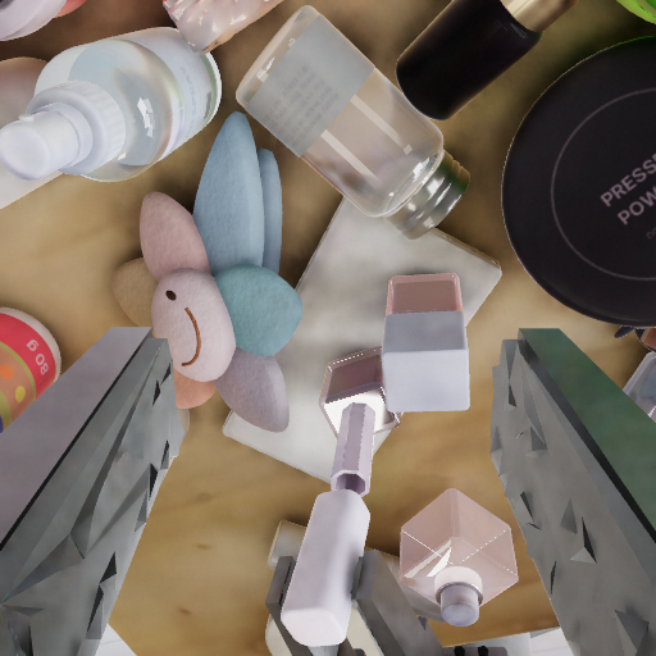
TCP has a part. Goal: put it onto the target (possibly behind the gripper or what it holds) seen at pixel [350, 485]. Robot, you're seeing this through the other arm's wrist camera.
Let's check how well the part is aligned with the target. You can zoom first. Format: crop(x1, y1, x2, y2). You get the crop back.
crop(210, 406, 460, 656)
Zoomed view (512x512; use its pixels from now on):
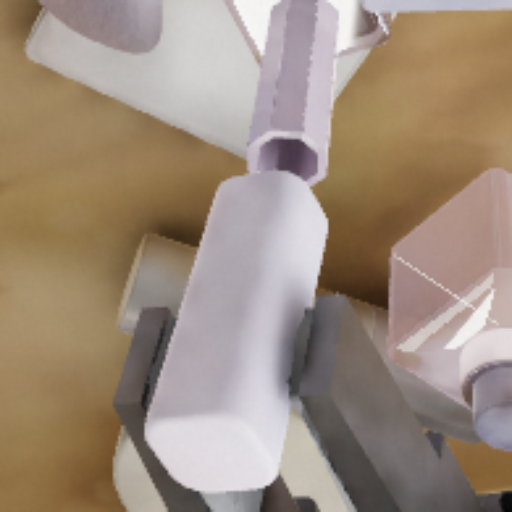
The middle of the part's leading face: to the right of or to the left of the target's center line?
left
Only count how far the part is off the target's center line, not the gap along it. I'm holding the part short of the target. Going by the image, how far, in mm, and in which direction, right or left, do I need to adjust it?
1.3 mm, right
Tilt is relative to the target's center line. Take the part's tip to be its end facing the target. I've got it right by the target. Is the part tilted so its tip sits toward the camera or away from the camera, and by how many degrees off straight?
Tip toward the camera, 3°
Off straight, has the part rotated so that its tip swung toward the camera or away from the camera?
Toward the camera
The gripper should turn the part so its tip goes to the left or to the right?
So the tip goes to the left.
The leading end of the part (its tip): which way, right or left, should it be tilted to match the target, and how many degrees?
Left, 5°
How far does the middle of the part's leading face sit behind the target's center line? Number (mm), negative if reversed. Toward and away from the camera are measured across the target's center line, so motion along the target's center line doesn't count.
-4.0
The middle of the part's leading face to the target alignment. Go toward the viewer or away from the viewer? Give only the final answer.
away
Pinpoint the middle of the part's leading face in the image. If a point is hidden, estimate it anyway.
(272, 208)
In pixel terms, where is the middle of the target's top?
(286, 161)
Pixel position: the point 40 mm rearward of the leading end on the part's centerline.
(215, 433)
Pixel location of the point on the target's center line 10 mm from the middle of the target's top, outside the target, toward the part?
(281, 204)
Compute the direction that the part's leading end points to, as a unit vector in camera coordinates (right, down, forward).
[0.21, -0.52, 0.83]
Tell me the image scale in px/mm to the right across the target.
5.9
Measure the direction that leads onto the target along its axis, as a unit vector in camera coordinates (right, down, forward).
[0.12, -0.48, 0.87]
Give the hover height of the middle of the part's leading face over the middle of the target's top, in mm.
15.3 mm
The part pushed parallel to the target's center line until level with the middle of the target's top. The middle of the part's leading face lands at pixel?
(281, 142)
